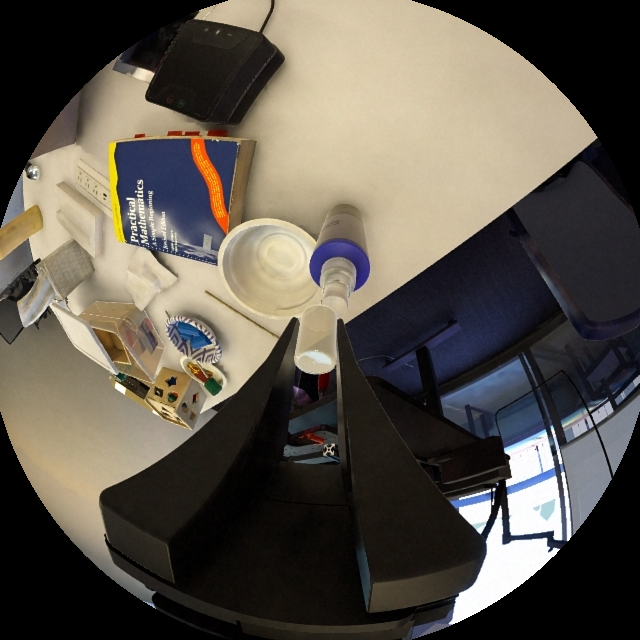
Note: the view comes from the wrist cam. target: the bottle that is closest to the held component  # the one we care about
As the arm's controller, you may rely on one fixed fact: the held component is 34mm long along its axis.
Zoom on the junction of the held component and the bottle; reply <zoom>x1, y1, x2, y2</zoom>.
<zoom>240, 270, 370, 400</zoom>
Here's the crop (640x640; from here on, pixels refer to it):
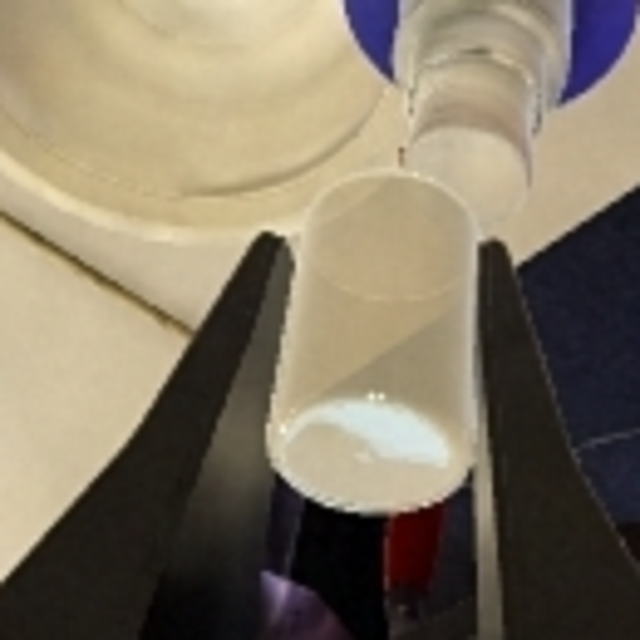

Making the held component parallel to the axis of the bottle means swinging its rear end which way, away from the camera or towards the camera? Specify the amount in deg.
1° towards

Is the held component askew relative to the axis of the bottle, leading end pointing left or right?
left

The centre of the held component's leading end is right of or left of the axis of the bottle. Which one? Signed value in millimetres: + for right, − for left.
-8.2

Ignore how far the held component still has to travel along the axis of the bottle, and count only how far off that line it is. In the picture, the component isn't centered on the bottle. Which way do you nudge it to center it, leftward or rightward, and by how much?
Rightward, 8.2 mm
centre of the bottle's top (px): (464, 183)
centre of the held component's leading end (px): (390, 238)
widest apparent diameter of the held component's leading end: 179 px
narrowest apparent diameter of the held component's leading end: 132 px
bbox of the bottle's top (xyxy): [399, 129, 529, 232]
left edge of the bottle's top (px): (399, 172)
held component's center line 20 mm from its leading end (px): (378, 360)
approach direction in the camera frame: [0.12, -0.66, 0.74]
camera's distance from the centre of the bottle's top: 14.9 cm
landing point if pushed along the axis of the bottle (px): (402, 176)
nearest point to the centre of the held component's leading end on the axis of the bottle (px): (456, 246)
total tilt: 4°
